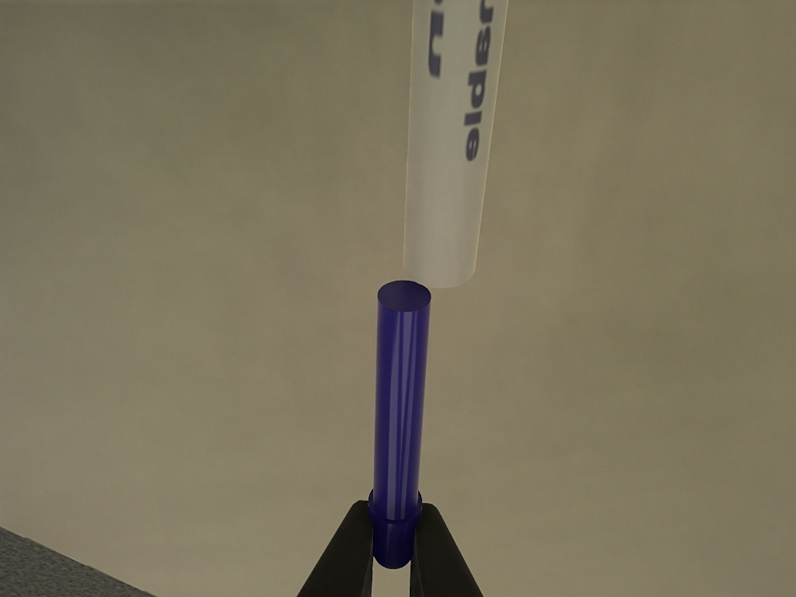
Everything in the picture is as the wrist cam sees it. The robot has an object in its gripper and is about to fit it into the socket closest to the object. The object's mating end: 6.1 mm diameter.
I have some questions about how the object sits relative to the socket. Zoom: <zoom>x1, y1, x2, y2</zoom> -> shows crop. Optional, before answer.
<zoom>230, 160, 580, 510</zoom>
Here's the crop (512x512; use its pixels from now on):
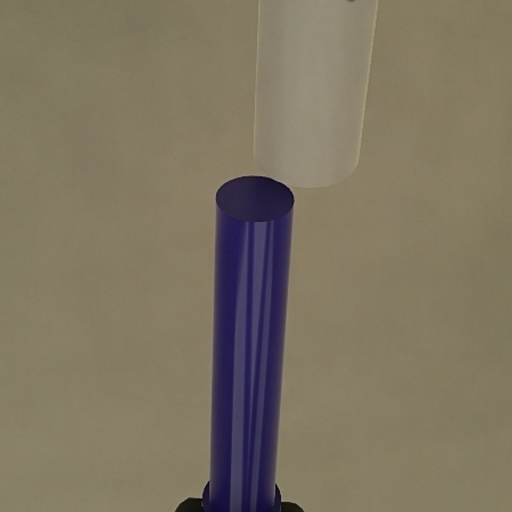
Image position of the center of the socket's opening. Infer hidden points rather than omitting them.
[305, 154]
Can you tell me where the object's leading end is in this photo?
[254, 198]
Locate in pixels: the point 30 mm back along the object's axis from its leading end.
[243, 455]
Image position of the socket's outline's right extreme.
[349, 157]
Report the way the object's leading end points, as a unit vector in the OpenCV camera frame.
[0.03, -0.80, -0.59]
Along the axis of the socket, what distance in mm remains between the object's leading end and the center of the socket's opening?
2 mm
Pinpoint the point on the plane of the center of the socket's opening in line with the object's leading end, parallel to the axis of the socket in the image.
[255, 182]
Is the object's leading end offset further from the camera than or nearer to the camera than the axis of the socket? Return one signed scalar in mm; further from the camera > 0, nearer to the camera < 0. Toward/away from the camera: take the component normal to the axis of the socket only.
-4
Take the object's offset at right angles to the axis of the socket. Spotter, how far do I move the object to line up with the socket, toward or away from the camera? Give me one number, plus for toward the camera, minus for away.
-4 mm
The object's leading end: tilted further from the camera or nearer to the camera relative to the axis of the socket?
further
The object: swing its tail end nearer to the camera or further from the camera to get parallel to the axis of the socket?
further
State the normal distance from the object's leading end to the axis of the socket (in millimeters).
5 mm
